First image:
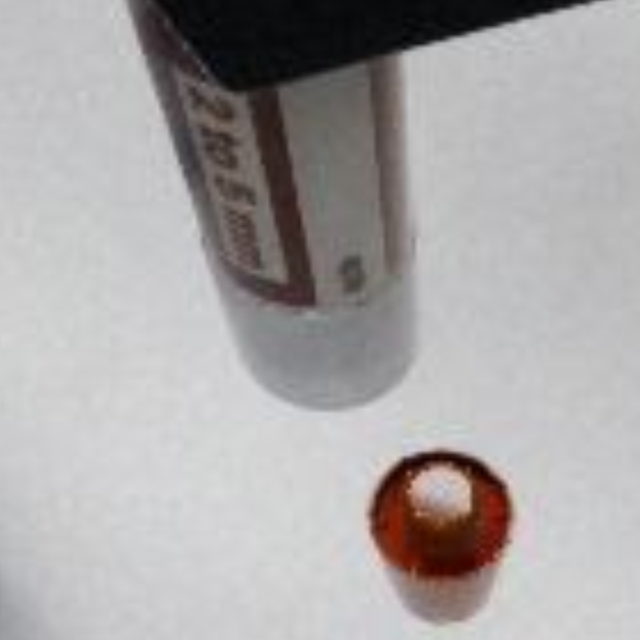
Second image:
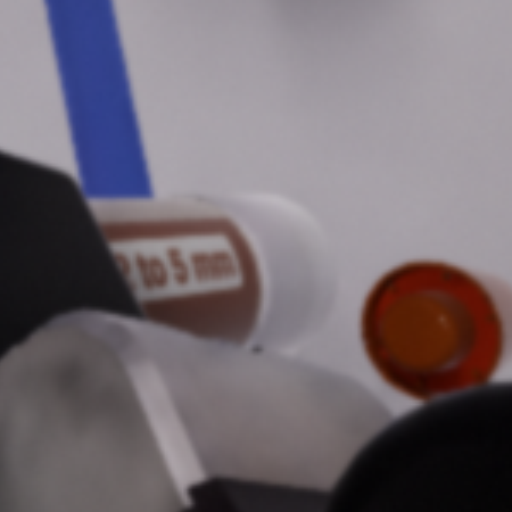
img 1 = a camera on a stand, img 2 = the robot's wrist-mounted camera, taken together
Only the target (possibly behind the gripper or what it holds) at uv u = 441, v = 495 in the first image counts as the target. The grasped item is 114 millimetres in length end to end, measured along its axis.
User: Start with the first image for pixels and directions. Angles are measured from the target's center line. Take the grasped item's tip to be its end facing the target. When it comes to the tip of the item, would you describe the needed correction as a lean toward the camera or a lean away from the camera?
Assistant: Toward
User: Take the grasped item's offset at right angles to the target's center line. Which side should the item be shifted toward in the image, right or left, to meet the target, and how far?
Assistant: Right, 10 mm
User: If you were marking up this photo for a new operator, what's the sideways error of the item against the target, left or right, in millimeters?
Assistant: Left, 10 mm
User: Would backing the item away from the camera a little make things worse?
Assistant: Yes
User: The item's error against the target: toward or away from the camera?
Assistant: Away
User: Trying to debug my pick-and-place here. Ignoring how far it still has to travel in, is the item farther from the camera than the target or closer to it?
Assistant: Farther
